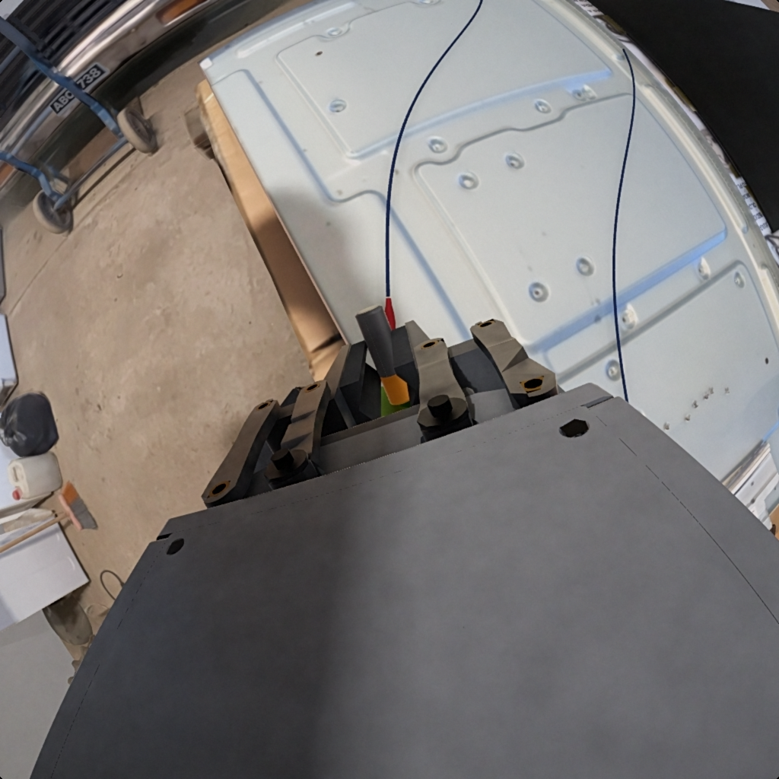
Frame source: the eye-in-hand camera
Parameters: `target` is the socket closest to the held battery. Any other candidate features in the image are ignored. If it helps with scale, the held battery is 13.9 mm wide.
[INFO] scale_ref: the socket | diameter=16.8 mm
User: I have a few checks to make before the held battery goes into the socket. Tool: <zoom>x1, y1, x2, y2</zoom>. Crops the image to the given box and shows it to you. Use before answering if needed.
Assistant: <zoom>350, 310, 480, 440</zoom>
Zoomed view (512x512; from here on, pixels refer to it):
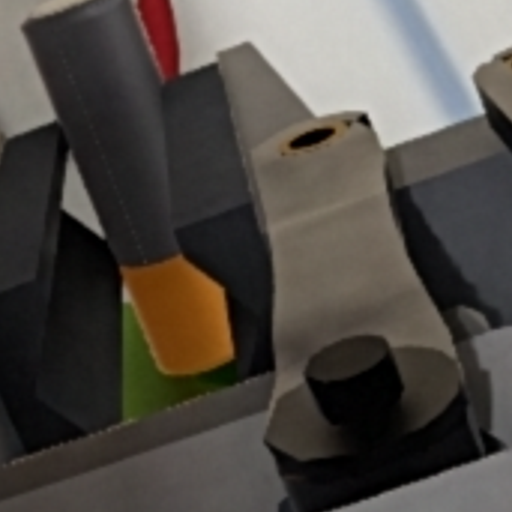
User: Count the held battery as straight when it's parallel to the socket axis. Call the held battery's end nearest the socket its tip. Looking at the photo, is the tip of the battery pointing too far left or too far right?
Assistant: It's pointing too far right.
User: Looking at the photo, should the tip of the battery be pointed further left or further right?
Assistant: It should be pointed further left.
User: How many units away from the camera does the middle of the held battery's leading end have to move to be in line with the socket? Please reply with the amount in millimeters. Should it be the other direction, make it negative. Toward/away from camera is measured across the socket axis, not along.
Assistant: 2.2
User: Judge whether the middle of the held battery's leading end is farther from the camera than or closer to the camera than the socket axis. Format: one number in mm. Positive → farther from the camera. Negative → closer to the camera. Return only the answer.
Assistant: -2.2
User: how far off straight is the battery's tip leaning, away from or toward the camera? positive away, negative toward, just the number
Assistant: -9°
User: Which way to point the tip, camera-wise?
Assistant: Away from the camera.
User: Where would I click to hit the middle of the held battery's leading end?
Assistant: [212, 358]
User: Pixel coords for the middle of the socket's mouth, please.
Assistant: [244, 345]
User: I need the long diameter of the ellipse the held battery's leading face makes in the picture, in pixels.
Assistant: 95
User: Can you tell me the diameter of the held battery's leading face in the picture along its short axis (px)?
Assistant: 37
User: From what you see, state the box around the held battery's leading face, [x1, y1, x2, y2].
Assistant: [168, 334, 257, 383]
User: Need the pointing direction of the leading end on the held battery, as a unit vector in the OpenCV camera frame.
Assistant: [0.35, 0.87, 0.36]
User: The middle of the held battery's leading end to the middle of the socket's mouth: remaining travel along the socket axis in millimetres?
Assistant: 1.1 mm
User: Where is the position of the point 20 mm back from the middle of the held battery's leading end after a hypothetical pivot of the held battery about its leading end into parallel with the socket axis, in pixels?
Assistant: [168, 229]
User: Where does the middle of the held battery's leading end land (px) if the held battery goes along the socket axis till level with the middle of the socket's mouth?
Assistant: [215, 365]
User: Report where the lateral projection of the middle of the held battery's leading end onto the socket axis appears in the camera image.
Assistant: [242, 339]
